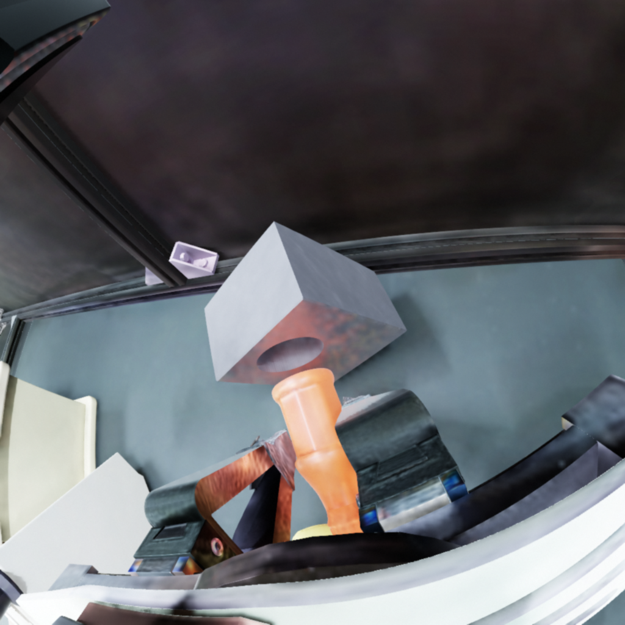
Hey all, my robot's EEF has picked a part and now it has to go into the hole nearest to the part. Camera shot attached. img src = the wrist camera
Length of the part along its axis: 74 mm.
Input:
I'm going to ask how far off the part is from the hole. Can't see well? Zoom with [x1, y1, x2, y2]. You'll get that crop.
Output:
[190, 290, 500, 600]
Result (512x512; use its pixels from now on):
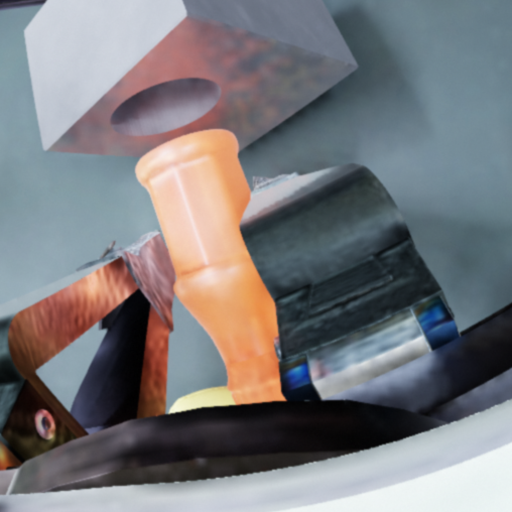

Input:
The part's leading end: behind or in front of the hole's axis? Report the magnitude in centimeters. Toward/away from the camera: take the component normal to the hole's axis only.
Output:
1.07 cm behind

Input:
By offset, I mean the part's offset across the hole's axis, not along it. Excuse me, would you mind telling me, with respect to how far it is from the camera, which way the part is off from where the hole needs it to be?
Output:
Too far from the camera

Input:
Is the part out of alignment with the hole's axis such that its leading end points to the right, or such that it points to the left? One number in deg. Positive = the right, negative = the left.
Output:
-1

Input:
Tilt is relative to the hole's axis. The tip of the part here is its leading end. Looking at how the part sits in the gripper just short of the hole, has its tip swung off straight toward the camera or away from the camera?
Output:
Its tip has swung 4° toward the camera.

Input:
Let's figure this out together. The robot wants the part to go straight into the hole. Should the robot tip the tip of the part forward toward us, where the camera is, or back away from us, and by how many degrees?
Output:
Back away from us, 4 degrees.
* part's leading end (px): [184, 150]
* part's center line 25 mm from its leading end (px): [213, 232]
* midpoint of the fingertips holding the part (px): [214, 220]
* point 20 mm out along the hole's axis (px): [187, 175]
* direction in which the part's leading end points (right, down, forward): [-0.33, -0.82, 0.47]
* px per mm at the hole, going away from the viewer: 1.6
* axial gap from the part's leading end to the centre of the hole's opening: 0.91 cm
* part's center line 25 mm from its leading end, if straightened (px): [211, 231]
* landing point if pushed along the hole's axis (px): [174, 122]
